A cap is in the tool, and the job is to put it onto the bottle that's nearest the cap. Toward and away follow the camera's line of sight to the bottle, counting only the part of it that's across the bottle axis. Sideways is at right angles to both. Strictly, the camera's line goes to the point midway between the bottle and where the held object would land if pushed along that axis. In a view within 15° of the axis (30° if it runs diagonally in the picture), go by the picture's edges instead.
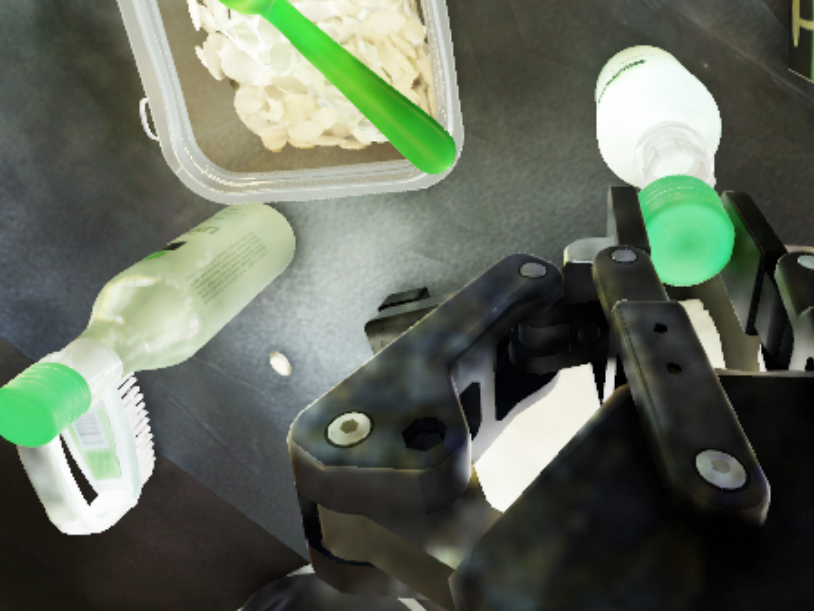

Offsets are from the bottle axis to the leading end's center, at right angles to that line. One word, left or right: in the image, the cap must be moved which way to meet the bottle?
right
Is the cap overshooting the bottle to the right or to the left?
left
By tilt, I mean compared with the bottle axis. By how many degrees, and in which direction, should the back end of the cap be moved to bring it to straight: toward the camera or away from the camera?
5°, toward the camera
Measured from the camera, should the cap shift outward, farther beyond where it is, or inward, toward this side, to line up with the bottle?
Inward
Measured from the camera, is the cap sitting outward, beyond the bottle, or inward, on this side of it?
Outward
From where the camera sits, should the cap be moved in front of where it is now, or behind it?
in front
